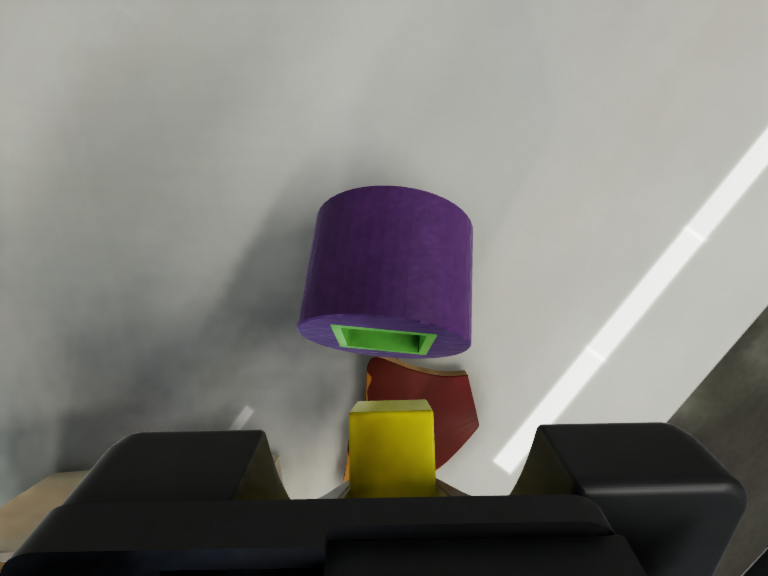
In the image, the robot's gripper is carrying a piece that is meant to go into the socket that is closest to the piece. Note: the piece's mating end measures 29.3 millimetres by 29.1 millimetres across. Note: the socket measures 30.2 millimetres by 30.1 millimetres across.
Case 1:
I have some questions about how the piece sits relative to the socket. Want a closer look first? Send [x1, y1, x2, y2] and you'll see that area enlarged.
[270, 286, 560, 576]
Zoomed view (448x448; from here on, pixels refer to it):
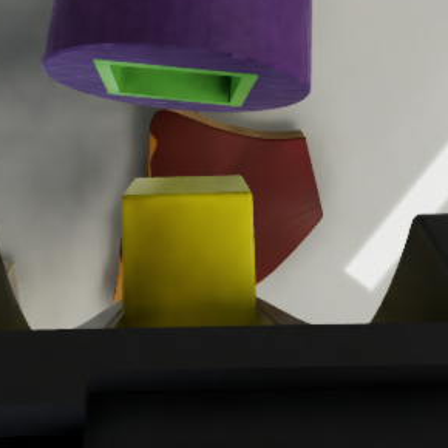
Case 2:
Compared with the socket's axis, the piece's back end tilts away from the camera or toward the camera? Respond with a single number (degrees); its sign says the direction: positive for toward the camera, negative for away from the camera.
-12
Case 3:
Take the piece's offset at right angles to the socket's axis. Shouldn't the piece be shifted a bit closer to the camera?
Yes
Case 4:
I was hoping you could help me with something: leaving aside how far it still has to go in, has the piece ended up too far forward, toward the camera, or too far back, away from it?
back
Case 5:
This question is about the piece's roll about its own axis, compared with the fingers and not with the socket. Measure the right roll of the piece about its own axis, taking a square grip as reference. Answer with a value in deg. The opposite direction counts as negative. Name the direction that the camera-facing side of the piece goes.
-2
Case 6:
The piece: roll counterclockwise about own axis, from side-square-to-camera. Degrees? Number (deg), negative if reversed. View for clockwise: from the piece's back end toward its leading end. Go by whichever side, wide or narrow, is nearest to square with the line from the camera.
1
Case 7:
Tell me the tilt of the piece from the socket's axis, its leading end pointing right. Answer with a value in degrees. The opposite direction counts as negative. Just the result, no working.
-7
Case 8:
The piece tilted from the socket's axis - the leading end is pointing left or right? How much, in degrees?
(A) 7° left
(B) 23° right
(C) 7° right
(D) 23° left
A
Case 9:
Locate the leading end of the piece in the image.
[187, 184]
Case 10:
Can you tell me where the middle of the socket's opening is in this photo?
[174, 85]
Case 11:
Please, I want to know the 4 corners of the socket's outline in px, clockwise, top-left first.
[109, 64], [242, 77], [229, 103], [119, 92]
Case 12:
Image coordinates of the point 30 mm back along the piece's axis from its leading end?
[191, 315]
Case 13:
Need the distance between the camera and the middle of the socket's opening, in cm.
15.0 cm
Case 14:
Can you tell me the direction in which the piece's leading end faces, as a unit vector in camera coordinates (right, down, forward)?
[-0.03, -0.99, 0.16]
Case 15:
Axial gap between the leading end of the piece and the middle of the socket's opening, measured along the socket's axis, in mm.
23 mm
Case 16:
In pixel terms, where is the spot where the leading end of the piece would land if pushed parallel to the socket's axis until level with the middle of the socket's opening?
[195, 91]
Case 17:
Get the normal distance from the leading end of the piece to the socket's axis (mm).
7 mm
